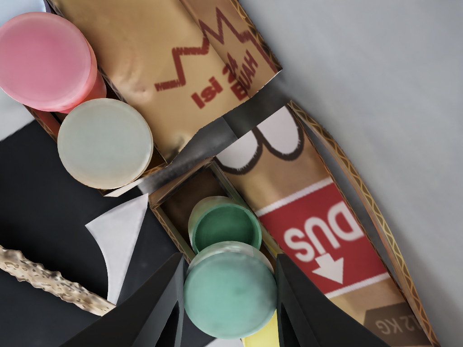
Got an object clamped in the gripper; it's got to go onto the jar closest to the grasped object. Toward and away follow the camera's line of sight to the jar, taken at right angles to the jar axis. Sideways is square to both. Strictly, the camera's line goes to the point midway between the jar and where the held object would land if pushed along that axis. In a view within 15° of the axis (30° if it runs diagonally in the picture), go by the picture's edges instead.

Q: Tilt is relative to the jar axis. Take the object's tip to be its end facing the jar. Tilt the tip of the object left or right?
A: Left
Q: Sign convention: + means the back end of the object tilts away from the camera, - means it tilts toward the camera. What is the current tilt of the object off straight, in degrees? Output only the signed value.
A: +3.5
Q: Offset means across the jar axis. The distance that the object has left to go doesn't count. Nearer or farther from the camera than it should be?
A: farther
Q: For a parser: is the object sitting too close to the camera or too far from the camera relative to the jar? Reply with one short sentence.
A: It is too far from the camera.
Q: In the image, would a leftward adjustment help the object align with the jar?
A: No
